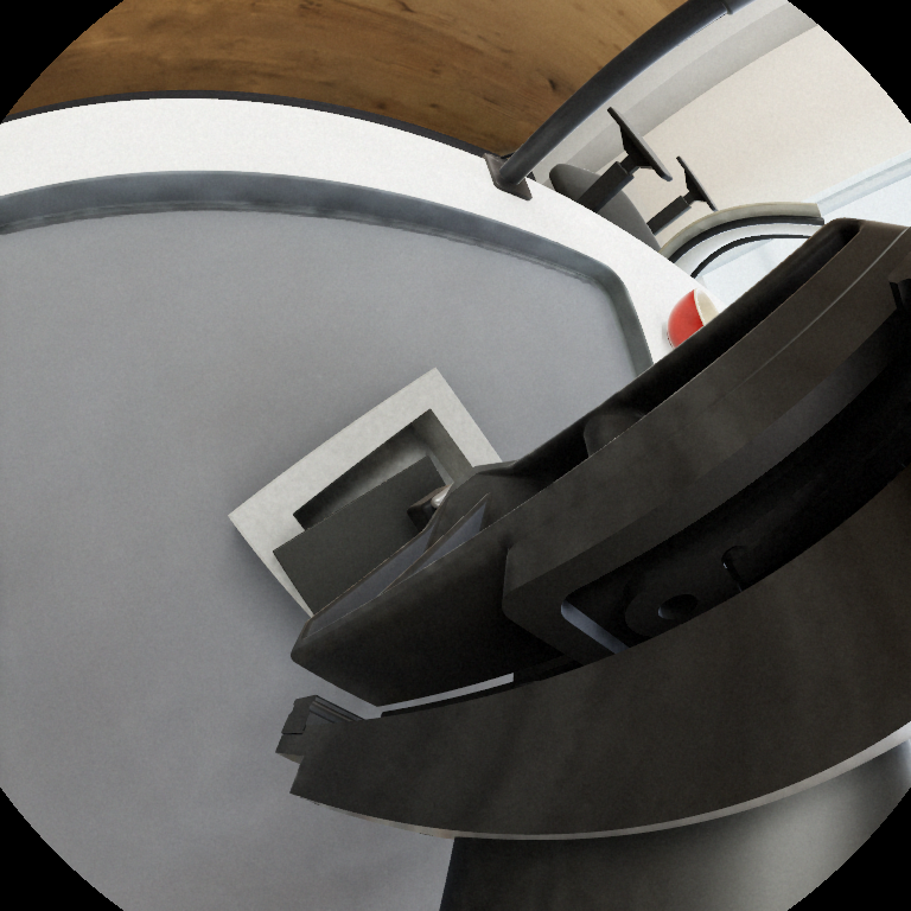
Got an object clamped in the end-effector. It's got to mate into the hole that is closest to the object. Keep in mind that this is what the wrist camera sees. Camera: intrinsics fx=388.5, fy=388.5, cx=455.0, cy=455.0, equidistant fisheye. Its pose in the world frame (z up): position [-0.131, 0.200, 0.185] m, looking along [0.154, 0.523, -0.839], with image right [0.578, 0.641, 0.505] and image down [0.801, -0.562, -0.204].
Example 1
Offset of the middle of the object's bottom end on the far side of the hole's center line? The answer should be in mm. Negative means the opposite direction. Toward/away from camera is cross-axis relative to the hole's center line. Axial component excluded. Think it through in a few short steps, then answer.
Leading end at (397, 568), hole at (414, 518)
Gap along the axis ≈ 3.2 mm
Pushed straight in, it lands at (394, 568)
Its miss has a component of 20.8 px nearer to the camera
Scale that way ≈ 2.39 px/mm
Offset = 20.8 / 2.39 = 8.7 mm
Answer: -8.7

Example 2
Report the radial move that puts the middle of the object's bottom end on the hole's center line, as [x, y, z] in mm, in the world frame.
[-8.9, 19.0, 0.0]

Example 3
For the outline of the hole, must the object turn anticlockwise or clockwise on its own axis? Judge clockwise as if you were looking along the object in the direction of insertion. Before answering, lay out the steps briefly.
Across its leading end, its midline runs from (354, 499) to (438, 629)
Matched to the hole, that would run from (346, 505) to (445, 622)
So it's rolled about 8° clockwise
Answer: Anticlockwise

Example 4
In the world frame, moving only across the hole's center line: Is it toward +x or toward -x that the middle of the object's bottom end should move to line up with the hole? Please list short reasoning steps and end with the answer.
Move toward the bottom of the picture ≈ -19.1 mm, along [0.76, -0.65, 0.00]
Move further from the camera ≈ 8.7 mm, along [0.65, 0.76, 0.00]
x: -19.1 × 0.76 + 8.7 × 0.65 = -8.9 mm
Answer: -x

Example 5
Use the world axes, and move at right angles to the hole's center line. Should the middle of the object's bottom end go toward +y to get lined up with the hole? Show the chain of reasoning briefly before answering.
Move toward the bottom of the picture ≈ -19.1 mm, along [0.76, -0.65, 0.00]
Move further from the camera ≈ 8.7 mm, along [0.65, 0.76, 0.00]
y: -19.1 × -0.65 + 8.7 × 0.76 = 19.0 mm
Answer: Yes

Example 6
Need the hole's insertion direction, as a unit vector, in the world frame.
[0.00, 0.00, -1.00]

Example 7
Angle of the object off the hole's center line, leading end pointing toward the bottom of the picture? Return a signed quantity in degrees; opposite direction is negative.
1

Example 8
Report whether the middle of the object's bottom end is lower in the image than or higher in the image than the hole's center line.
Lower

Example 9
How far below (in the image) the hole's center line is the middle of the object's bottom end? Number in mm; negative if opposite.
19.1
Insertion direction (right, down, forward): [-0.51, 0.20, 0.84]
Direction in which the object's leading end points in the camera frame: [-0.51, 0.23, 0.83]
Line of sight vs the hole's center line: 25 deg
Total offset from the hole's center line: 21.0 mm
